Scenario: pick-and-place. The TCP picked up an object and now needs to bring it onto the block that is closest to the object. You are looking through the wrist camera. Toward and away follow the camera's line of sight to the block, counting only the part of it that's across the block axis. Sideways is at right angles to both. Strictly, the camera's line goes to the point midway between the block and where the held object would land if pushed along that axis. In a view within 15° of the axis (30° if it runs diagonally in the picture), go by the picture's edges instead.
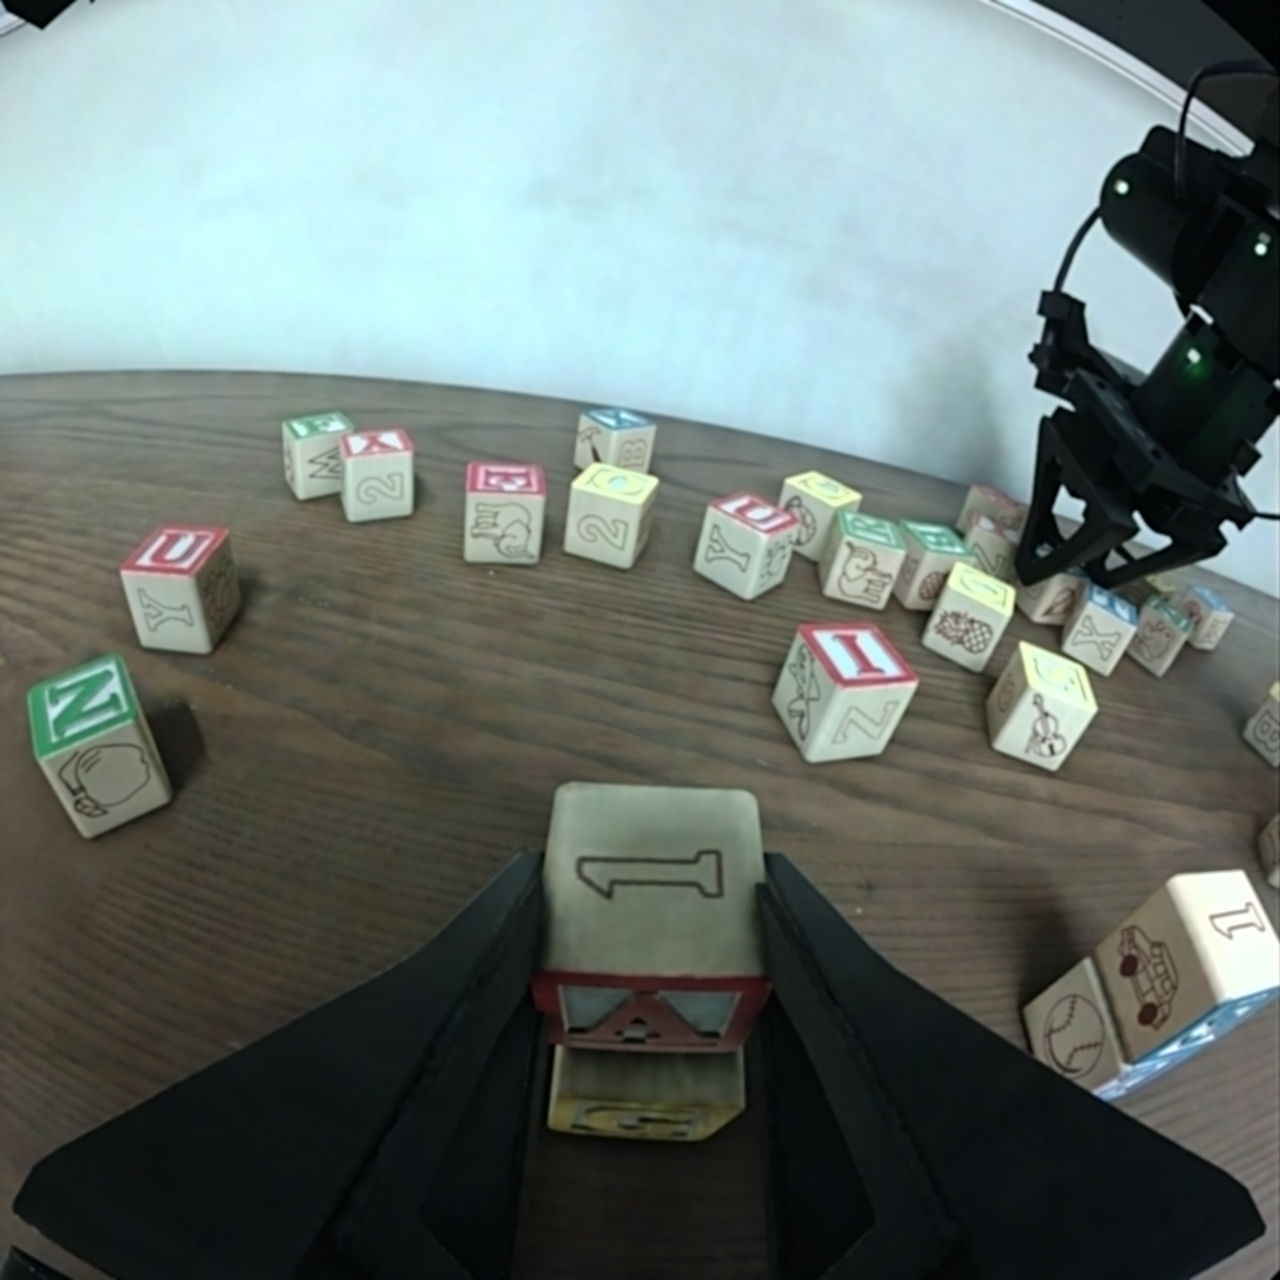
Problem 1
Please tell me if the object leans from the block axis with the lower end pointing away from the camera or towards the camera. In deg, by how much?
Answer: away, 4°
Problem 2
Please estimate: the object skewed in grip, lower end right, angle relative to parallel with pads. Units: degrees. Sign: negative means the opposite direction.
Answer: -3
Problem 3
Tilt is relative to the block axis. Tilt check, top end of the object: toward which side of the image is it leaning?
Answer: Left
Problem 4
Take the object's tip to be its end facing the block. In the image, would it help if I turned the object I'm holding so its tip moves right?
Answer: No
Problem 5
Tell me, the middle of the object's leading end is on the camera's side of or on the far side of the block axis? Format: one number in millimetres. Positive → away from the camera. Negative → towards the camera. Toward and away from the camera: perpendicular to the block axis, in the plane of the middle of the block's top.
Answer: +6
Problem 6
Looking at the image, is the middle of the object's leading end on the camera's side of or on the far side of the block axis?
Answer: far side
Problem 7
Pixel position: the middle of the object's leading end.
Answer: [645, 967]
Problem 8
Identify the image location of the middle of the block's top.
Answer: [657, 1018]
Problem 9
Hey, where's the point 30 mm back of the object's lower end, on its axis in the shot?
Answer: [655, 872]
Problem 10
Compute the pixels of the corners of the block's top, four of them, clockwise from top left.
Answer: [577, 930], [738, 946], [746, 1108], [560, 1096]
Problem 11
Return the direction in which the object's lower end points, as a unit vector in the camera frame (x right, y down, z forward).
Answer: [-0.04, 0.80, 0.60]
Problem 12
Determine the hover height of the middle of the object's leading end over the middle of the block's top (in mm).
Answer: 4 mm
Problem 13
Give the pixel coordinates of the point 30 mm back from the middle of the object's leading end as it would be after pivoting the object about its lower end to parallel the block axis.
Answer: [685, 871]
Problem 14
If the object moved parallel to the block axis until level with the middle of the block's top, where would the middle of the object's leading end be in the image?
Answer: [641, 977]
